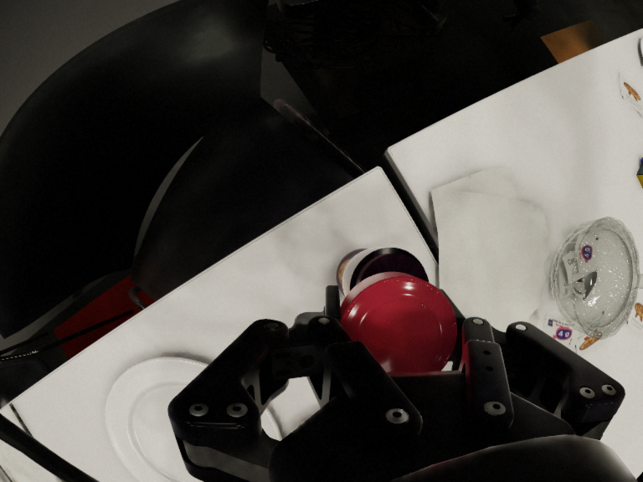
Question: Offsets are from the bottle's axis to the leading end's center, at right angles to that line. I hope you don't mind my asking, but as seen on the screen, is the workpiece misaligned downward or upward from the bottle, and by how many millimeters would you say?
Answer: Downward, 11.6 mm

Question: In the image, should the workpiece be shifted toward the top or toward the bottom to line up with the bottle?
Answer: Toward the top

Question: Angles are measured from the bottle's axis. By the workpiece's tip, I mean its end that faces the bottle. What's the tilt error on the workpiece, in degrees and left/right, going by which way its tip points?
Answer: 4° right

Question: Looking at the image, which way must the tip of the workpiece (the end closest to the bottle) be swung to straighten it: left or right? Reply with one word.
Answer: left

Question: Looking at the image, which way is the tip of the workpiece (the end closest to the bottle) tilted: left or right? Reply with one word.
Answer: right

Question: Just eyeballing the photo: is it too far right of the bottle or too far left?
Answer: It's too far left.

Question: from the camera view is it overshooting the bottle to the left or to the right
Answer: to the left

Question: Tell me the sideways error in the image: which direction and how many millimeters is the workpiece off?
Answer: Left, 11.8 mm
